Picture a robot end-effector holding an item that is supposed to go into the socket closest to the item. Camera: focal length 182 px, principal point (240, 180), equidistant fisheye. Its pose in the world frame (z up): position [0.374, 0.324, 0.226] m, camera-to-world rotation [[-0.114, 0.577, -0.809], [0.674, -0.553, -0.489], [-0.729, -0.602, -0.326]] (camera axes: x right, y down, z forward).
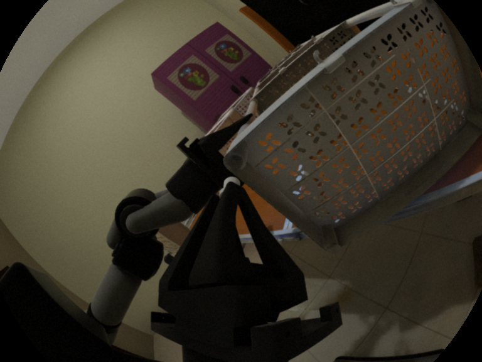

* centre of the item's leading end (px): (231, 181)
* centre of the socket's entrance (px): (235, 162)
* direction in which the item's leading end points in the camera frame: [-0.01, -0.74, 0.67]
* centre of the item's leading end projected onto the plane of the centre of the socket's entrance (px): (234, 171)
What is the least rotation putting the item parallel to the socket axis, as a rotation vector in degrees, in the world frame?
[0, -14, 4]
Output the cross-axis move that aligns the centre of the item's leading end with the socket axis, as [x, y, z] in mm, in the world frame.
[0.0, 7.0, 5.9]
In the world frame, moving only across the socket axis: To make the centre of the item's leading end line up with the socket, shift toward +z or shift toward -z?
+z
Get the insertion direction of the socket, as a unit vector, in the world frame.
[-1.00, 0.00, 0.00]
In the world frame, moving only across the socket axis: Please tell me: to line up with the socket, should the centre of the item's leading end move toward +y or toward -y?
+y
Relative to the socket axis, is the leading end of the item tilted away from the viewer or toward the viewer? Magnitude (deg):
Can't tell exactly from this view: probably between 33 degrees toward and 2 degrees toward. I'd look again from closer, or from another side.
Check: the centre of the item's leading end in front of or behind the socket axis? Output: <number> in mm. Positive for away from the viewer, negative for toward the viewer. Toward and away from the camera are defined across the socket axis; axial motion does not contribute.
9
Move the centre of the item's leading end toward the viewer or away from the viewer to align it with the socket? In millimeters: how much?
toward, 9 mm
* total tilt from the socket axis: 14 degrees
